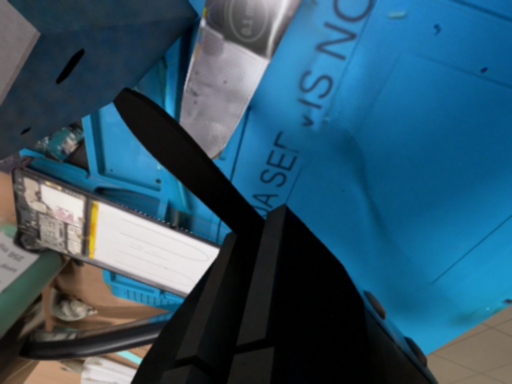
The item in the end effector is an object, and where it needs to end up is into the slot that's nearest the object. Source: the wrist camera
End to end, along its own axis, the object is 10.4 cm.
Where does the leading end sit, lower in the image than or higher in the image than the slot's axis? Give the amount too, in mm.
3.5 mm higher
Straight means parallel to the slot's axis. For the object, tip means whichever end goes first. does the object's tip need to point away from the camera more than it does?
no
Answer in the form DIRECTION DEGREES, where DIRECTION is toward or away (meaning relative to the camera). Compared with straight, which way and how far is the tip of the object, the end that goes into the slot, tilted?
away 4
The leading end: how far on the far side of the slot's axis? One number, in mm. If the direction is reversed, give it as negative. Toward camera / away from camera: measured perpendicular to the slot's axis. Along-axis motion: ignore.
-8.7
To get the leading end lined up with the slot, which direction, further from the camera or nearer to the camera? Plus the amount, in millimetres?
8.7 mm further
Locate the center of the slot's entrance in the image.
(69, 67)
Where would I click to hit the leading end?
(120, 94)
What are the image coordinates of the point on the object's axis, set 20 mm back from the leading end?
(185, 161)
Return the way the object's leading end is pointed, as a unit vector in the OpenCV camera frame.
[-0.63, -0.70, -0.33]
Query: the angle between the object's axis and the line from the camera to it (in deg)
77
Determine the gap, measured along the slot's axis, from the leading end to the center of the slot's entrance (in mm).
11.9
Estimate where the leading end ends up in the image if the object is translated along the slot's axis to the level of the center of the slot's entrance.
(71, 45)
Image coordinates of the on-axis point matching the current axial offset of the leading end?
(113, 109)
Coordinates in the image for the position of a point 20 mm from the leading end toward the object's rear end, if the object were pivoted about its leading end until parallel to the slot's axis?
(185, 160)
